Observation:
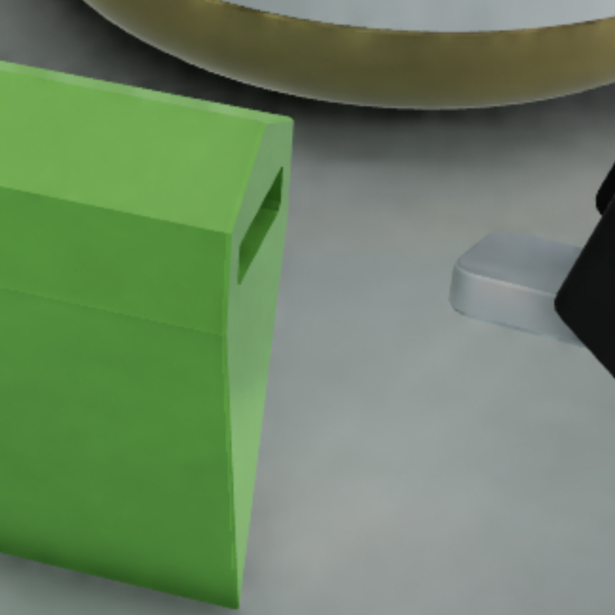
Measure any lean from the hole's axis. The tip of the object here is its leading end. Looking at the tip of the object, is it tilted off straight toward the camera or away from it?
Away
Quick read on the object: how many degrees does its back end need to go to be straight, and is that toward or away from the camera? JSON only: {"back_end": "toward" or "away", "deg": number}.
{"back_end": "away", "deg": 8}
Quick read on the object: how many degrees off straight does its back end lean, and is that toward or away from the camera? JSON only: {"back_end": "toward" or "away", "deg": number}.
{"back_end": "toward", "deg": 8}
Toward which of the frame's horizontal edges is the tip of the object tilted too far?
Toward the top edge
